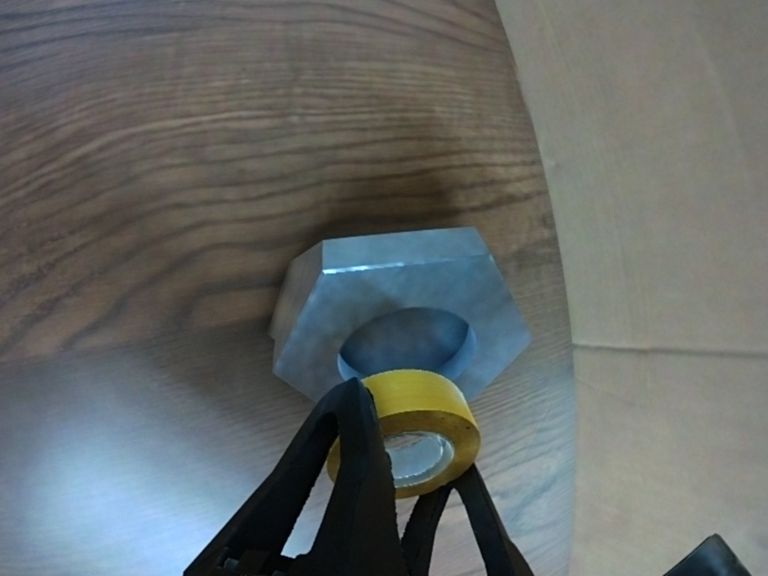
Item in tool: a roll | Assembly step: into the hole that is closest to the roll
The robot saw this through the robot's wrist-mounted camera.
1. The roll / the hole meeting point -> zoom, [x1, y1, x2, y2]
[200, 226, 550, 576]
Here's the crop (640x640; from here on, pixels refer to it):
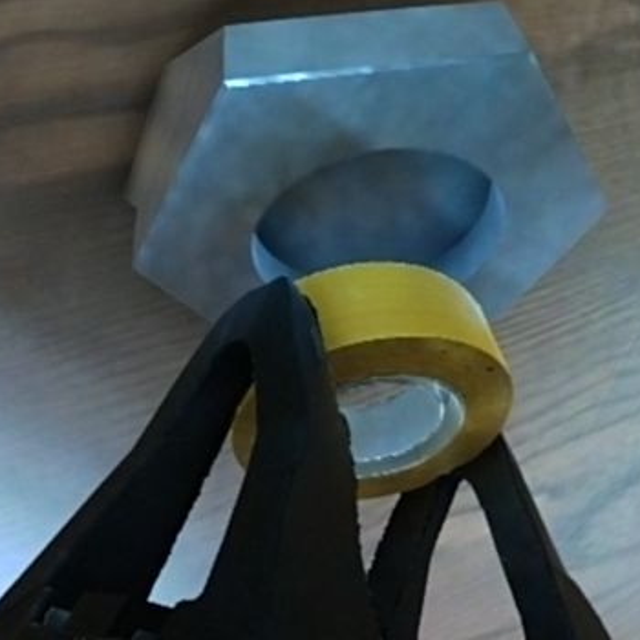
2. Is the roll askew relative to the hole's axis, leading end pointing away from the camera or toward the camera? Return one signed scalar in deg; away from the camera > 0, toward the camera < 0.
9.4
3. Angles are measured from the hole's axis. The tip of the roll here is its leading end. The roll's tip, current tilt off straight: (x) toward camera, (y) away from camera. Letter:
y
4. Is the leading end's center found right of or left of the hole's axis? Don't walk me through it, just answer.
Left
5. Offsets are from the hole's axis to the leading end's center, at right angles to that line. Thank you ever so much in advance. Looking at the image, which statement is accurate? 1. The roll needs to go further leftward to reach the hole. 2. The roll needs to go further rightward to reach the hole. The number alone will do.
2
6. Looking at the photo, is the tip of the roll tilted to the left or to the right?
To the left.
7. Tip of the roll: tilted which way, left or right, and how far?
3.7° to the left
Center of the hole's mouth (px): [380, 243]
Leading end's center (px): [357, 358]
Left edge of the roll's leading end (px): [229, 386]
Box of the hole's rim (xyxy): [252, 148, 503, 315]
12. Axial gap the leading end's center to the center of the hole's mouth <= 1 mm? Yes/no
No
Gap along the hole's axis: 29.9 mm
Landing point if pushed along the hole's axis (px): [339, 249]
